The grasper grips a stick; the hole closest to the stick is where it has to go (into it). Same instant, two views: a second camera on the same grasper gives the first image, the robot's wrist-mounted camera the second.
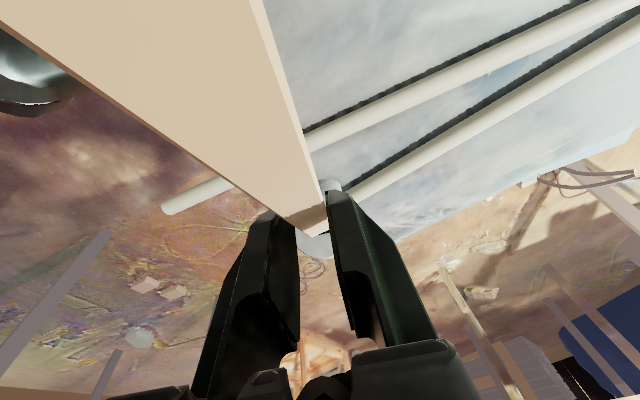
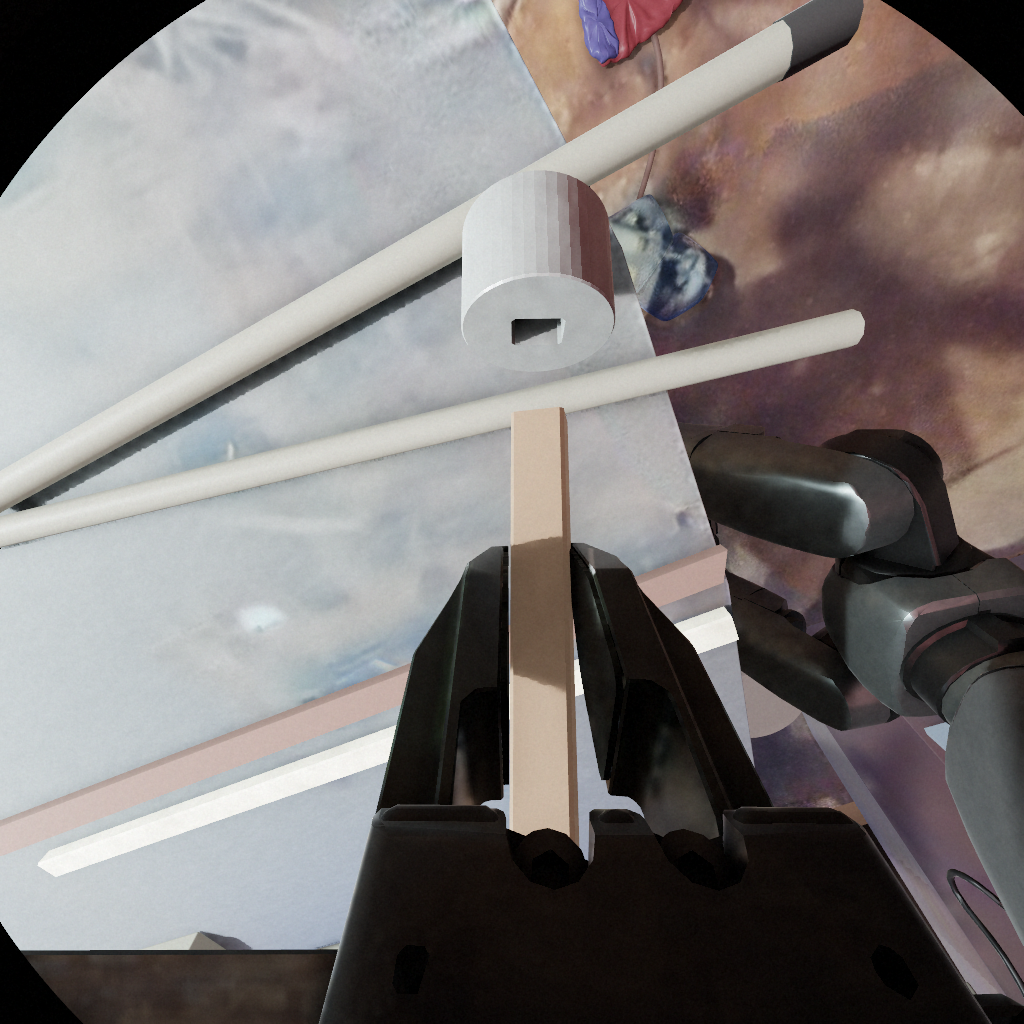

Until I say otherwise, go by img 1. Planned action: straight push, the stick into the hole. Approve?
No. Turn the stick 13° clockwise, as seen from its tail end. Move the stick 1.0 mm left and 3.9 mm up in the image. Then guide it straight in.

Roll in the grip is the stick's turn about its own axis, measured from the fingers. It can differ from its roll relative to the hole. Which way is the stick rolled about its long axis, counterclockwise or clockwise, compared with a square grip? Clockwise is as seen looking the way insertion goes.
counterclockwise

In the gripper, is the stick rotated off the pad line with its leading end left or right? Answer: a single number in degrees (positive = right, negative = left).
0
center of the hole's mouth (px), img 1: (320, 225)
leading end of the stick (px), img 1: (317, 224)
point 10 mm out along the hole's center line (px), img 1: (319, 223)
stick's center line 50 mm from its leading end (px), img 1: (303, 205)
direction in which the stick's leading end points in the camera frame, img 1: [0.09, 0.24, 0.97]
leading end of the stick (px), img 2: (539, 418)
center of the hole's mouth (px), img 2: (537, 332)
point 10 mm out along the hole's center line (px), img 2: (538, 363)
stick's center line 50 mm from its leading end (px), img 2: (542, 606)
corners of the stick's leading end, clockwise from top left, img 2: (510, 412), (563, 406), (567, 424), (519, 428)
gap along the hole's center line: 28.8 mm
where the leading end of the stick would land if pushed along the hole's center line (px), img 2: (537, 323)
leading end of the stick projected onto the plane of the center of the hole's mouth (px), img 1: (322, 231)
